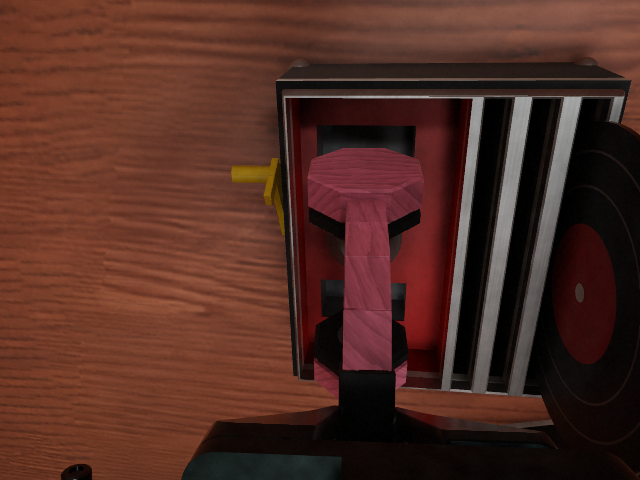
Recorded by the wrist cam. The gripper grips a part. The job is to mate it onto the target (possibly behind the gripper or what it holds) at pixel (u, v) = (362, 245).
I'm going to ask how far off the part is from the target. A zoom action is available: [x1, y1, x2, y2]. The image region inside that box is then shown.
[210, 90, 520, 400]
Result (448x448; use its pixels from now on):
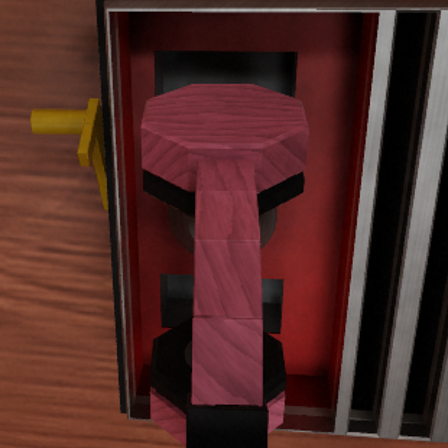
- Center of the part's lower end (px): (218, 236)
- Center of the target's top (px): (220, 224)
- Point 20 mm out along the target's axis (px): (217, 253)
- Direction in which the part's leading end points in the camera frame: [0.06, -0.51, 0.86]
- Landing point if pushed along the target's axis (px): (219, 228)
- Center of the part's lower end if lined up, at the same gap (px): (219, 232)
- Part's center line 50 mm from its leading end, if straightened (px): (208, 322)

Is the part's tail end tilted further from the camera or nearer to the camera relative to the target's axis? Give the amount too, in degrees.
Further, 3°

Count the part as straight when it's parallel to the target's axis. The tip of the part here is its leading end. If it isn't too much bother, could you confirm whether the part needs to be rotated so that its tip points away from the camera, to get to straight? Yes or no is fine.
Yes

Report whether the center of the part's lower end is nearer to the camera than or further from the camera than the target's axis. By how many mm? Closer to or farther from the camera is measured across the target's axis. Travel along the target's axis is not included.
Further, 1.7 mm

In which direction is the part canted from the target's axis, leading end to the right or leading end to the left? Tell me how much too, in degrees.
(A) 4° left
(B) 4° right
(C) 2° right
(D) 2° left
A

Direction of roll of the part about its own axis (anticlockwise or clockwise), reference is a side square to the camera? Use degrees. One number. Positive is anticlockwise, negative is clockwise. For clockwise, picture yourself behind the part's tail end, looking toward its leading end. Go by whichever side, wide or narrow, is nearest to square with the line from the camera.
-2
